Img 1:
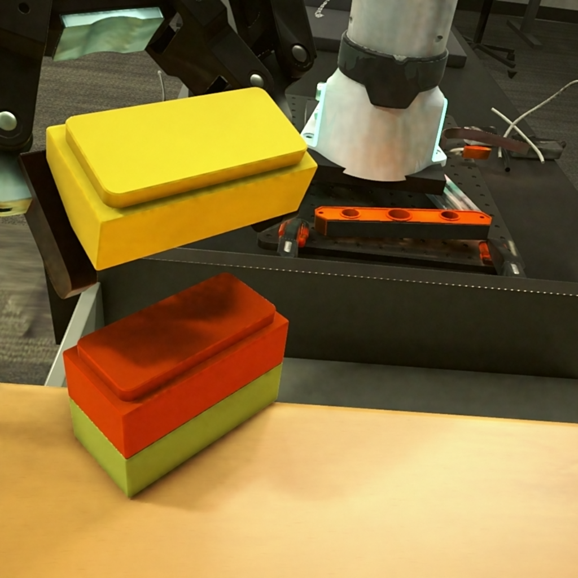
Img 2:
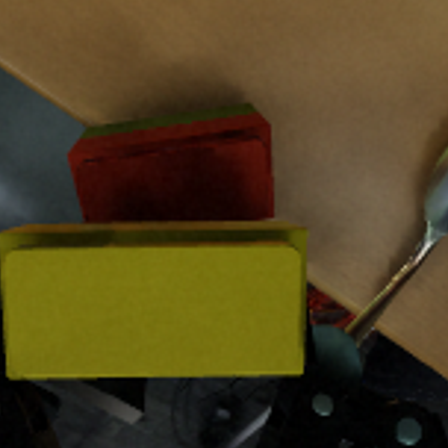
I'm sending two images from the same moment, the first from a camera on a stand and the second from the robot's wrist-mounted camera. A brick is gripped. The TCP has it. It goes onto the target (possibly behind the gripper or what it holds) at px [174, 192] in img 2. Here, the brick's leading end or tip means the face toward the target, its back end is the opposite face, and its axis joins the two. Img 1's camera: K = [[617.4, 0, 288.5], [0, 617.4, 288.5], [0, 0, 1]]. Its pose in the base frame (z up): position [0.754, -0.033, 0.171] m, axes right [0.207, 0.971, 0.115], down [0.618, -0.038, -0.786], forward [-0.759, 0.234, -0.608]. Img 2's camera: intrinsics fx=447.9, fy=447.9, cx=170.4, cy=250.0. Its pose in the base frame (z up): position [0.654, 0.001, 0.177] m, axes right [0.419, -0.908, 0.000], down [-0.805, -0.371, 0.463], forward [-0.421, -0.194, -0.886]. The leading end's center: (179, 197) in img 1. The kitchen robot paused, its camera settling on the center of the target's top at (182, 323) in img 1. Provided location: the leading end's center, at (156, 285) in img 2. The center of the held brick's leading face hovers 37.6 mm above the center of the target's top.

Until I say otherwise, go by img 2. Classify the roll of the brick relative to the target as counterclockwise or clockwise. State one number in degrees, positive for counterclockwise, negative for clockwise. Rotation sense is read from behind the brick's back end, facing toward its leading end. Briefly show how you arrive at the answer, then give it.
Across its leading end, its midline runs from (29, 287) to (283, 283)
Matched to the target, that would run from (31, 303) to (282, 267)
So it's rolled about 8° clockwise
Answer: -8

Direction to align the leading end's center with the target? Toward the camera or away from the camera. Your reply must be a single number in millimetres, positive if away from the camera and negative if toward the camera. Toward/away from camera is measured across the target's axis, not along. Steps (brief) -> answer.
Img 2: leading end at (156, 285), target at (174, 192)
Img 1: leading end at (179, 197), target at (182, 323)
Let g be the gap along the axis, d the offset away from img 2's camera, and s the offset to the right in img 2
s ≈ -4.4 mm
In img 2 it looks 23.0 mm out along the axis: 0.35 g + 0.94 d + 0.04 s = 23.0
In img 1 it looks 35.9 mm out along the axis: 0.75 g + 0.58 d - 0.31 s = 35.9
Solving: g = 37.9 mm, d = 10.5 mm
Answer: -10.5

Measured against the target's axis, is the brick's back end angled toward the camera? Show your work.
If it were straight, the brick would be seen about 32° from end-on
It's seen about 13° from end-on
Its back end leans 32 - 13 = 19° toward the camera, so its leading end points away from the camera
Answer: Yes

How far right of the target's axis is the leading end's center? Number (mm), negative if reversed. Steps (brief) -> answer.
Leading end at (156, 285), target at (174, 192)
Gap along the axis ≈ 37.6 mm
Pushed straight on, it lands at (159, 223)
Its miss has a component of 13.9 px left
Scale that way ≈ 3.13 px/mm
Offset = 13.9 / 3.13 = 4.4 mm
Answer: -4.4

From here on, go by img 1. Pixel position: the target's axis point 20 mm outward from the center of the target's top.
(183, 271)

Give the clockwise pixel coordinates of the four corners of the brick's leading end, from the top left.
(45, 181), (244, 139), (297, 211), (96, 272)

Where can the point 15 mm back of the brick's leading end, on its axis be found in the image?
(189, 159)

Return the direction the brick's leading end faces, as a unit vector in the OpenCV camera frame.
[-0.30, 0.56, 0.77]

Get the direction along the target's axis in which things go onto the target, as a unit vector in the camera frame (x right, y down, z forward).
[-0.12, 0.79, 0.61]

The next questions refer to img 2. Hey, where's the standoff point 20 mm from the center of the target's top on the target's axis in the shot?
(174, 218)

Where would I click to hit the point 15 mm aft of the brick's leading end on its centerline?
(154, 300)

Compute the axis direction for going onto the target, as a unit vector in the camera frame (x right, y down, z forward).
[0.00, -0.46, 0.89]

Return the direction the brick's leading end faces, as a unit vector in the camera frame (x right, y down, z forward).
[0.00, -0.15, 0.99]

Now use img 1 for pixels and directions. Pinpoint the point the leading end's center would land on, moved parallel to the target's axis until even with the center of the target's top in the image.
(178, 299)
